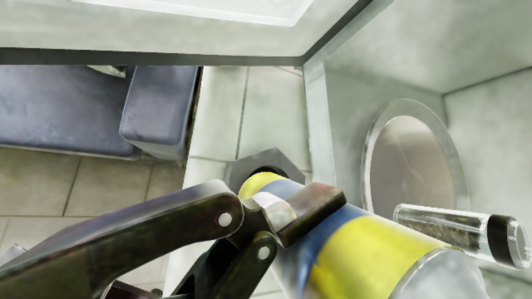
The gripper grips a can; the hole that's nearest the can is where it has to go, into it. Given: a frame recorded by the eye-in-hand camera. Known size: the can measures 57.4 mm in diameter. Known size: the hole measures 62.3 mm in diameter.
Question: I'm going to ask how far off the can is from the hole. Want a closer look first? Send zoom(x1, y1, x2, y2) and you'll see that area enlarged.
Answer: zoom(200, 29, 470, 299)
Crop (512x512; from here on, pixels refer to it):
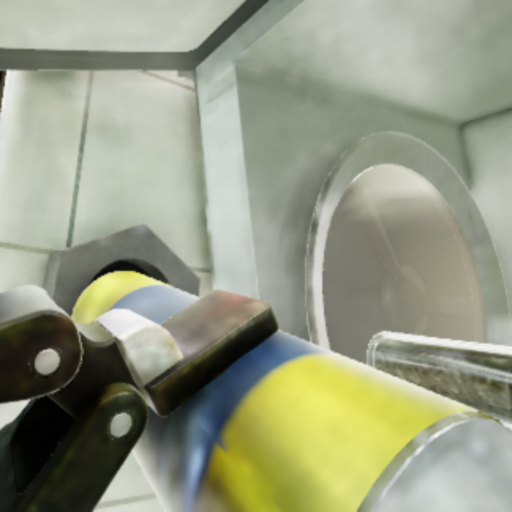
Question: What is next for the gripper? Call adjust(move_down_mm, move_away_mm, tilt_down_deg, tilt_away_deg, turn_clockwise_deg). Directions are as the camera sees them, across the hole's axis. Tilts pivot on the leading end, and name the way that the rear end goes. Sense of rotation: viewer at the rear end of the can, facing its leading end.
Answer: adjust(-6.9, 8.3, -11, 1, 0)
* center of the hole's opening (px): [131, 311]
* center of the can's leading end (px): [120, 321]
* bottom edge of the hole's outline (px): [119, 366]
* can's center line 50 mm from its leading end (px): [162, 357]
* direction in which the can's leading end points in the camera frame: [-0.36, -0.03, 0.93]
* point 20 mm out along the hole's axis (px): [148, 314]
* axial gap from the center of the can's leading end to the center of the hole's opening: 0.60 cm
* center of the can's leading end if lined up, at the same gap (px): [136, 312]
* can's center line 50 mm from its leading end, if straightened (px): [169, 335]
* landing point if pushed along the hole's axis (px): [116, 320]
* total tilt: 10.7 degrees
